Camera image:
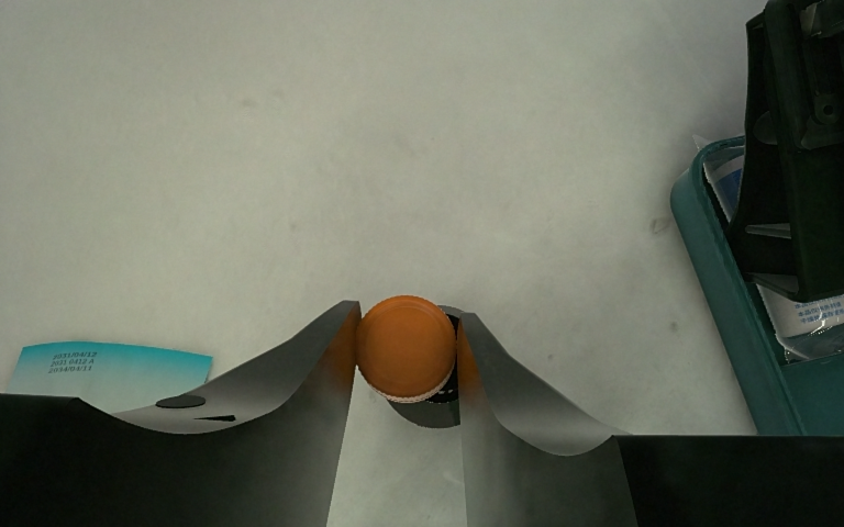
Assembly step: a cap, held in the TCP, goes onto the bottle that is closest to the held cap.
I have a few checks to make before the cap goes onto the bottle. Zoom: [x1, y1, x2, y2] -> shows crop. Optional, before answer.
[290, 240, 520, 470]
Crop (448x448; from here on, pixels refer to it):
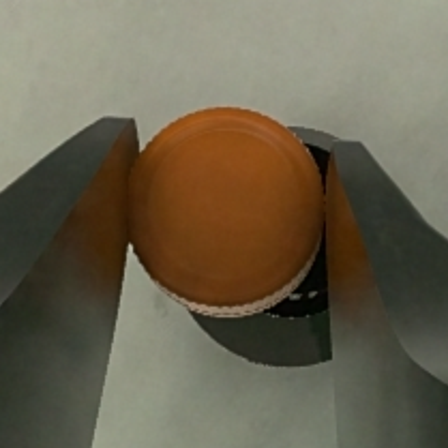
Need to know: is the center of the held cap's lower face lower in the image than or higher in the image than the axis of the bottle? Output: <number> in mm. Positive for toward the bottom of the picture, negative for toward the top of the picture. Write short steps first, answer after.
Bottom at (228, 219), bottle at (294, 216)
Gap along the axis ≈ 2.7 mm
Pushed straight on, it lands at (228, 221)
Its miss has a component of 5.2 px toward the bottom of the picture
Scale that way ≈ 6.41 px/mm
Offset = 5.2 / 6.41 = 0.8 mm
Answer: +0.8
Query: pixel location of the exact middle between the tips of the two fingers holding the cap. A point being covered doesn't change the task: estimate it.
(228, 114)
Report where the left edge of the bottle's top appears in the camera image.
(217, 216)
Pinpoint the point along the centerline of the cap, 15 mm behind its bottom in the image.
(224, 204)
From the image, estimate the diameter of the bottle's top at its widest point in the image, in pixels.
154 px
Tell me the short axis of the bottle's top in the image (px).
151 px
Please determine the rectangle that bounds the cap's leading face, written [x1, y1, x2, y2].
[133, 127, 322, 316]
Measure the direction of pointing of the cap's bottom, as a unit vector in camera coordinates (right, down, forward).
[0.01, 0.30, 0.95]
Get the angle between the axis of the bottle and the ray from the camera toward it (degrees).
8 degrees
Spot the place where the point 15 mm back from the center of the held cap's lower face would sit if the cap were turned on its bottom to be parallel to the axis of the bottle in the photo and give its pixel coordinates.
(224, 204)
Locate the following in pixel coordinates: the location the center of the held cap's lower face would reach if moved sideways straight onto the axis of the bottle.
(295, 214)
